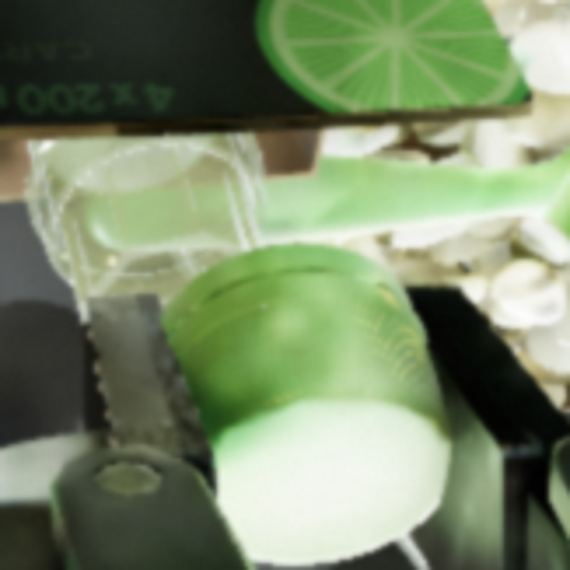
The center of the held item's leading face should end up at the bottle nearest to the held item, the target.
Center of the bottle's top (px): [180, 309]

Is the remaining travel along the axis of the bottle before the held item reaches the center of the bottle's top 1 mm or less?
No
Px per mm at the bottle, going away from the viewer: 7.0

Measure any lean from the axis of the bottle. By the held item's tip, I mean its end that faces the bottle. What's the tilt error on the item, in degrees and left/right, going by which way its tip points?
4° right
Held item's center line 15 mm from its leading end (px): [312, 460]
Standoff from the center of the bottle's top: 6.6 mm
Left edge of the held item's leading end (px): [156, 365]
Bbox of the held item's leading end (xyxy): [152, 242, 411, 420]

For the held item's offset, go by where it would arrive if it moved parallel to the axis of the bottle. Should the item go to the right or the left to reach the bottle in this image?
The left
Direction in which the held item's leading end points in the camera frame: [-0.05, -0.62, 0.79]
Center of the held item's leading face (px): [282, 335]
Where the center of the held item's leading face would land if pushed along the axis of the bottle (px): [265, 288]
